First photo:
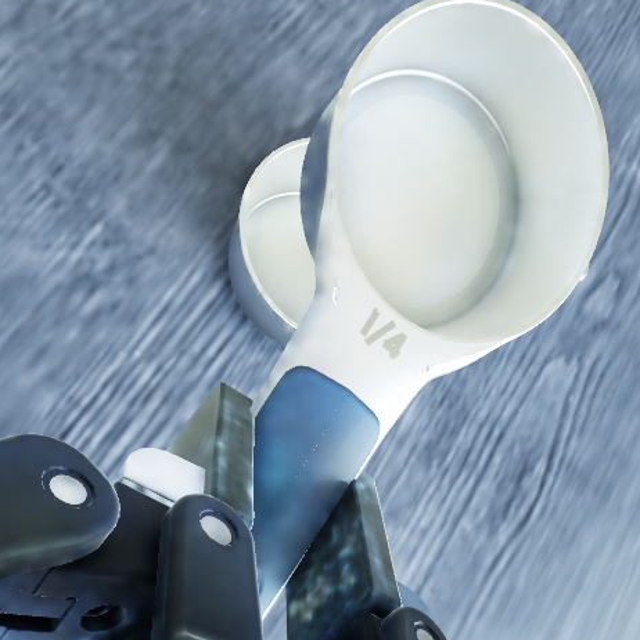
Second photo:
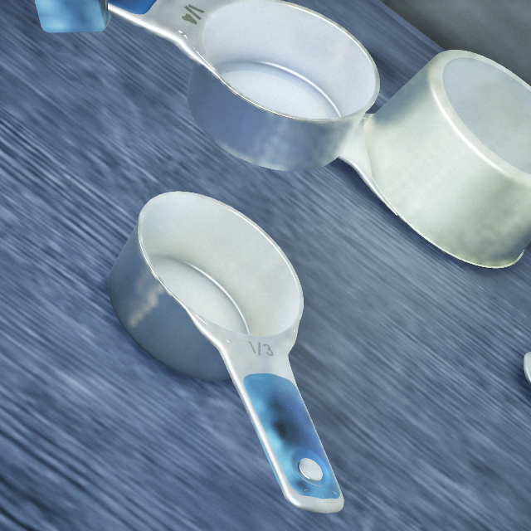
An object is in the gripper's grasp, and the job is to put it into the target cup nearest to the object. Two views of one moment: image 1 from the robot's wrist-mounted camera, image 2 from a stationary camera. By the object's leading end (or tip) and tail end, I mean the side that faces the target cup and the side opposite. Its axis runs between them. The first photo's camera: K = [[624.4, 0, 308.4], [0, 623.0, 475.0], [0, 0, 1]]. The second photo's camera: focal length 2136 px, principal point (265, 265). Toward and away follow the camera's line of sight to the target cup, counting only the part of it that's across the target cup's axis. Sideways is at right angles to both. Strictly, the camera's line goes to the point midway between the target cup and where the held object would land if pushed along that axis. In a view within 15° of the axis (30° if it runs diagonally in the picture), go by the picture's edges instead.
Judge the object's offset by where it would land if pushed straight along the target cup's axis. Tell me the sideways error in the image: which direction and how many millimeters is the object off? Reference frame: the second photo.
Left, 18.7 mm
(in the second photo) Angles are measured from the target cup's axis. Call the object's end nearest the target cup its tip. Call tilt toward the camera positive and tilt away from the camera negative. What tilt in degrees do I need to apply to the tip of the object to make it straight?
+7°
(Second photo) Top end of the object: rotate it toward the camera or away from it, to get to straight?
Away
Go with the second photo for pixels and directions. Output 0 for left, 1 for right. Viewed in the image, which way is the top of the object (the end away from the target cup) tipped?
0
